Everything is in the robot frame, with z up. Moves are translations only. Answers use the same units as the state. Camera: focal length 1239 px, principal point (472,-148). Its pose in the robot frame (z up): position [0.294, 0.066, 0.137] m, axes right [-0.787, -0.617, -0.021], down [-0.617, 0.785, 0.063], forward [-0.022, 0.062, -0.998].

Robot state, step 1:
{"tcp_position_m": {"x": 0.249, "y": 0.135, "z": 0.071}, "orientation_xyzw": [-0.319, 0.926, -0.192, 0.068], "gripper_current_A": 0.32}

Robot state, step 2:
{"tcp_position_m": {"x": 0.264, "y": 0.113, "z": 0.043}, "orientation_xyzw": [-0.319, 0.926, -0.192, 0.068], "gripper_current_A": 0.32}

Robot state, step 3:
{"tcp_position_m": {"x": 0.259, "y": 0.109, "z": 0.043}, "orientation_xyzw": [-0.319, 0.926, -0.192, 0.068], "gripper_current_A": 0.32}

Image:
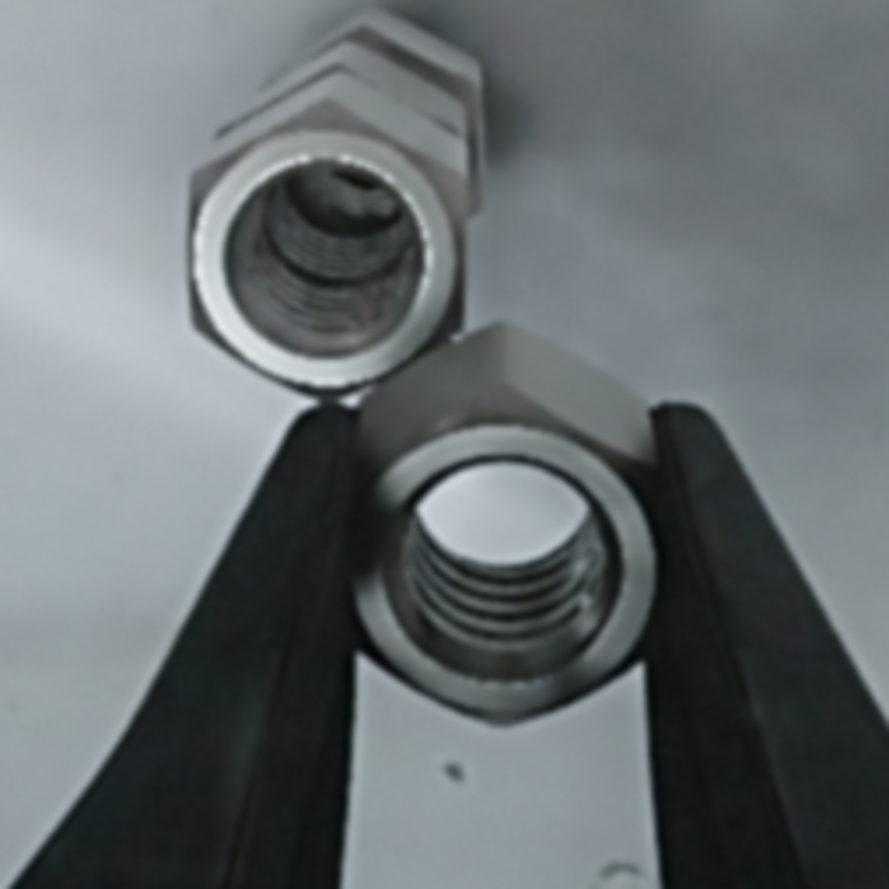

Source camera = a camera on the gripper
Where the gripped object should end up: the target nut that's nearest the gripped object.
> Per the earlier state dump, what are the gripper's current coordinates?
{"x": 0.259, "y": 0.109, "z": 0.043}
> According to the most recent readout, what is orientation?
[-0.319, 0.926, -0.192, 0.068]
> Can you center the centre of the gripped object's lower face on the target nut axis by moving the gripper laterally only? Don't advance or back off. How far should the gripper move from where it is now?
{"x": 0.022, "y": -0.003, "z": 0.000}
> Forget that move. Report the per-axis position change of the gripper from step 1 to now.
{"x": 0.010, "y": -0.026, "z": -0.028}
